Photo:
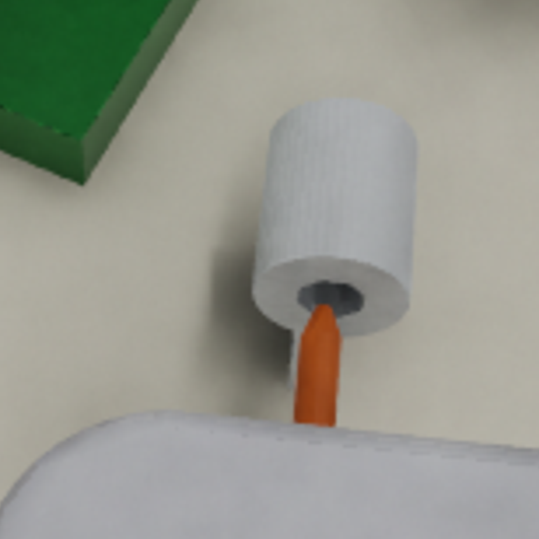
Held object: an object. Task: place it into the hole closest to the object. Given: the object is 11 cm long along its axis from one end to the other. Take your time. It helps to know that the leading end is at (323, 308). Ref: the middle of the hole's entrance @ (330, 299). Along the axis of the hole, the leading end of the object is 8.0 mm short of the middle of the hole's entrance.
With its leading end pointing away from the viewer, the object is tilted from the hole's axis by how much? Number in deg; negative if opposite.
0
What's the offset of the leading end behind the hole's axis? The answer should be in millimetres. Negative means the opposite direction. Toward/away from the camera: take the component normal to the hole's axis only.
-10.5
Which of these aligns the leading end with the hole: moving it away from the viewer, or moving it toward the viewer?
Away
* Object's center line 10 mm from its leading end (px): (318, 363)
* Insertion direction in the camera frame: [0.09, -0.91, 0.41]
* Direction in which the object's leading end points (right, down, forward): [0.09, -0.91, 0.40]
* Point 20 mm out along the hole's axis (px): (322, 403)
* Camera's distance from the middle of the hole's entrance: 20.7 cm
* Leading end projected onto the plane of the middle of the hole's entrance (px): (326, 266)
